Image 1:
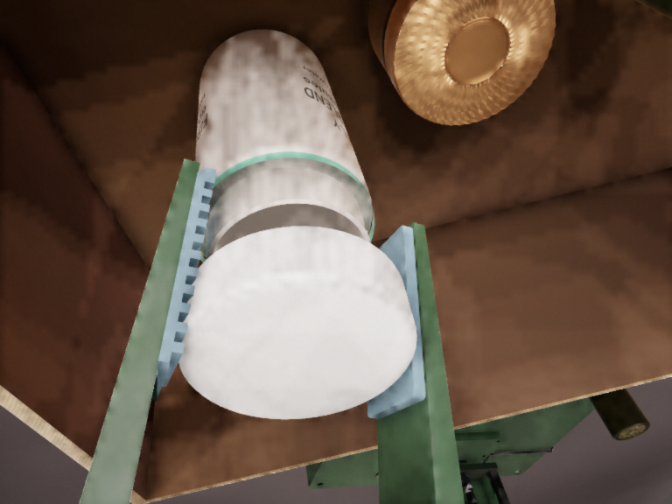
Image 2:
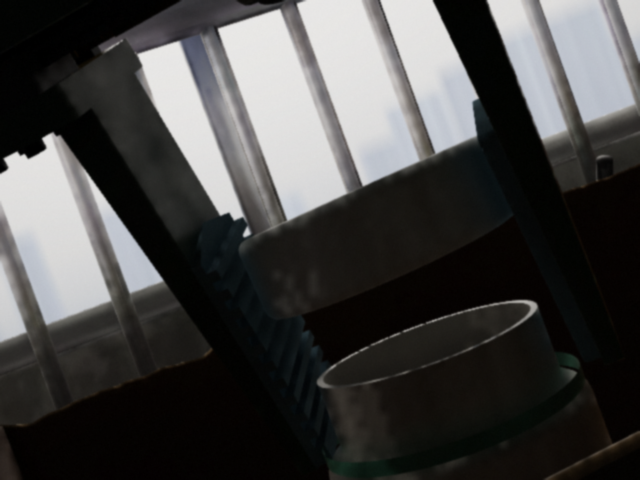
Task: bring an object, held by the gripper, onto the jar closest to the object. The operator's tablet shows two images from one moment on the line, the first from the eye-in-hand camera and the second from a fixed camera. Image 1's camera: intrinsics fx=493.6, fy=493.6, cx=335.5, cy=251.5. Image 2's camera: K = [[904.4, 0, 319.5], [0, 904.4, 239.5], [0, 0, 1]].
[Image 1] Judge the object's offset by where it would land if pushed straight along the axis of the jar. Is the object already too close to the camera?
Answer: Yes
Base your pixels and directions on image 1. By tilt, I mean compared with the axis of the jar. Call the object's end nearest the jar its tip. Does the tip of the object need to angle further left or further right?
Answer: Further left
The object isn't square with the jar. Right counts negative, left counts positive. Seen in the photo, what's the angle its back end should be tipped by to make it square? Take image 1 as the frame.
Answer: -4°
